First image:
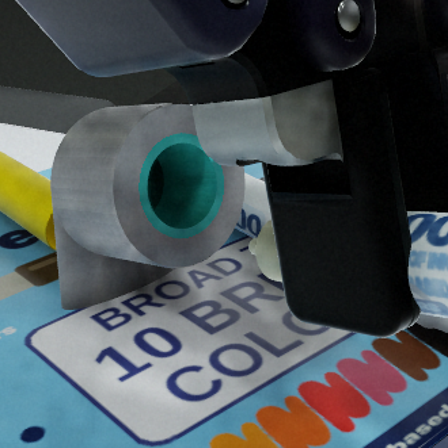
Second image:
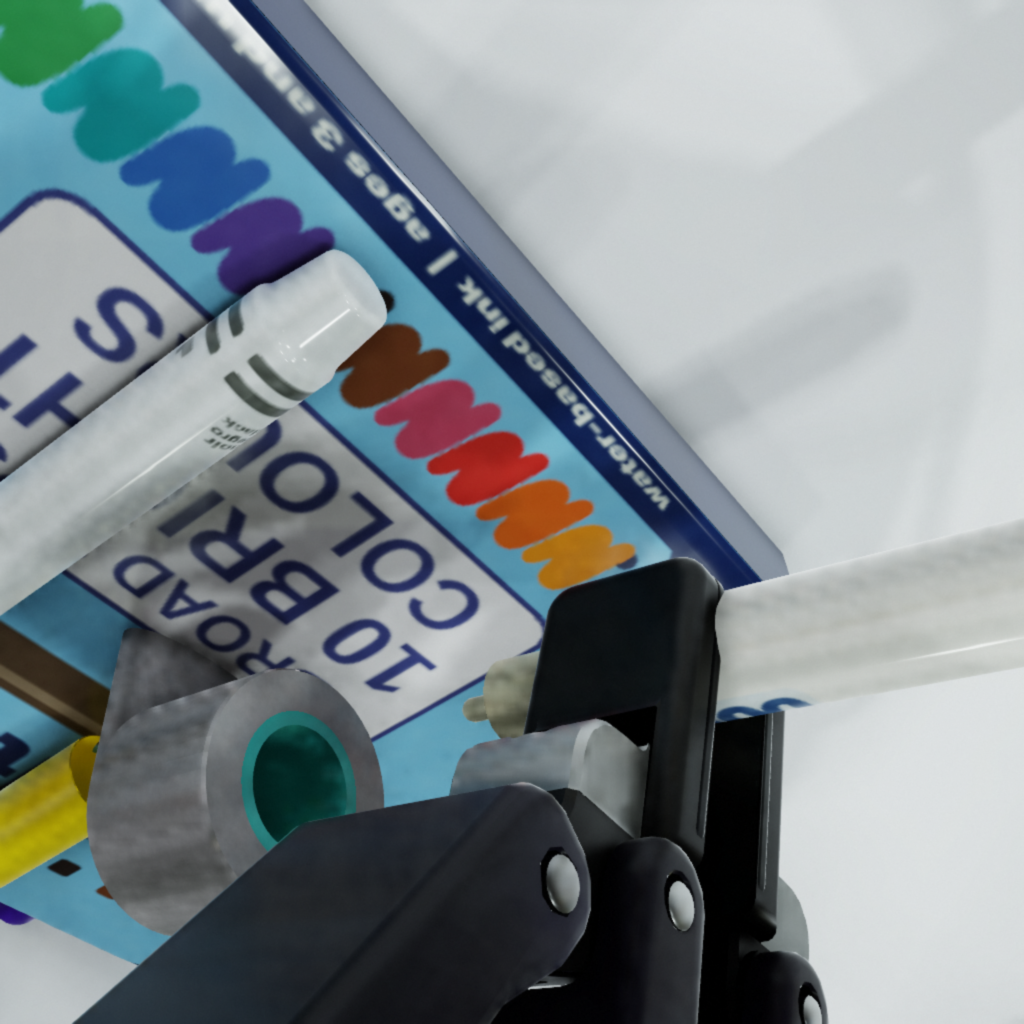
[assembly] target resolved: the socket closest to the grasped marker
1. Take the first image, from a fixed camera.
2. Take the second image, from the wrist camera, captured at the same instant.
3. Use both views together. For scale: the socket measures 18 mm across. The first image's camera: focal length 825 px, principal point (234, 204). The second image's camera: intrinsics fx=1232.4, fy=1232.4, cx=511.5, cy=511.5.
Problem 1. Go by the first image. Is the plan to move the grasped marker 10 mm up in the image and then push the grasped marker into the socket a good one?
Yes. It's already straight, so go ahead.
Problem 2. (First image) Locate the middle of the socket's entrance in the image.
(183, 186)
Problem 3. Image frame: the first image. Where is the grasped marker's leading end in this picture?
(252, 246)
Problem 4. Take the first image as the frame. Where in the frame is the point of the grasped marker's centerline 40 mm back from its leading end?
(426, 263)
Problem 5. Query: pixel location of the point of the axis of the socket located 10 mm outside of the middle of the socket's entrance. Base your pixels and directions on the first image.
(213, 187)
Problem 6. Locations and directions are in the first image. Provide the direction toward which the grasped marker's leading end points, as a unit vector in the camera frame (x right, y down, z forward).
[-0.63, -0.02, 0.78]
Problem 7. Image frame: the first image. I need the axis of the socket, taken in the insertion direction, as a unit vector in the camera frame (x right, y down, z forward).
[-0.64, -0.06, 0.76]
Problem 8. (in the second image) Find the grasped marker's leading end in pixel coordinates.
(465, 711)
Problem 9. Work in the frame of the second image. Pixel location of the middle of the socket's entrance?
(301, 788)
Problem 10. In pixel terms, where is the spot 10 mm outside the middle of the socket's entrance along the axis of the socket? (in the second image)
(352, 775)
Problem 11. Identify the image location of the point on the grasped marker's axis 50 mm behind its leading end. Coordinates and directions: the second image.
(801, 639)
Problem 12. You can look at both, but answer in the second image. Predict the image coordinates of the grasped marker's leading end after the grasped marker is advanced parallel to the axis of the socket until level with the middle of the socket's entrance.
(338, 745)
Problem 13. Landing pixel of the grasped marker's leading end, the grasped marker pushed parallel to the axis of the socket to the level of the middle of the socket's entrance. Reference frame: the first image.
(175, 235)
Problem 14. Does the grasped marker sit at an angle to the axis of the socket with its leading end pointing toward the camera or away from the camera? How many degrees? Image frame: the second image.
Away, 1°
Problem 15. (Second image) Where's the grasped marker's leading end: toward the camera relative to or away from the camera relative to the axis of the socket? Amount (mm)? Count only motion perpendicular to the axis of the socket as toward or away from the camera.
Away, 9 mm
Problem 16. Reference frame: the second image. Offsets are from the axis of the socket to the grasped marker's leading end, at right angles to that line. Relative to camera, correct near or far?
Near
